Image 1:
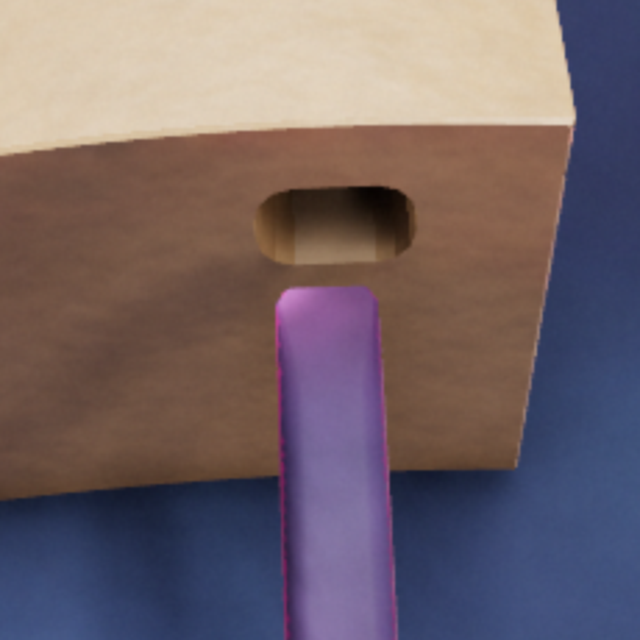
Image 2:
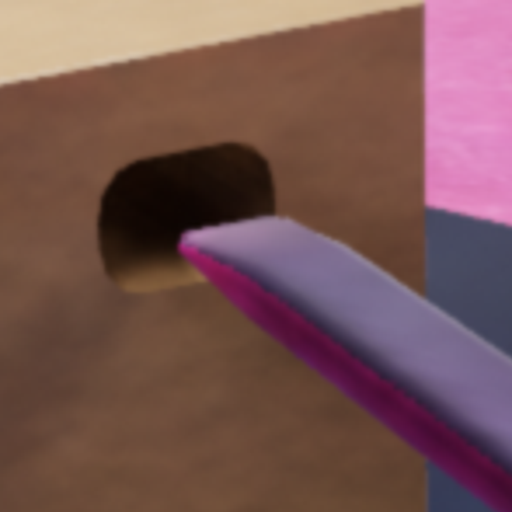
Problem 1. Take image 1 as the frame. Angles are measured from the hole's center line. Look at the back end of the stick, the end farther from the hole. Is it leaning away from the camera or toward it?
Away

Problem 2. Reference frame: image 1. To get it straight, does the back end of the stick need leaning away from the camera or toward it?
Toward the camera

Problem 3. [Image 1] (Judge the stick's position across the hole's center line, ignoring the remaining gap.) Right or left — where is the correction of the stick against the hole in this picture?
Right

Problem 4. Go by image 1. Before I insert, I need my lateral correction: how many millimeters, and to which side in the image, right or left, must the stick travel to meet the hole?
0.9 mm, right

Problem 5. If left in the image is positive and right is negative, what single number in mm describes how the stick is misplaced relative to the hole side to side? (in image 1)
+0.9 mm

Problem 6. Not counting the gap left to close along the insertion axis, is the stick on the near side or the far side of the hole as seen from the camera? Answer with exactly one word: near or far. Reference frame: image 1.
near

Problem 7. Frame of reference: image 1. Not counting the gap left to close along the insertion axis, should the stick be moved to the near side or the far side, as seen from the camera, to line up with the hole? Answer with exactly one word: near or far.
far

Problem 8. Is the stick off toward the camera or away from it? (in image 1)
toward
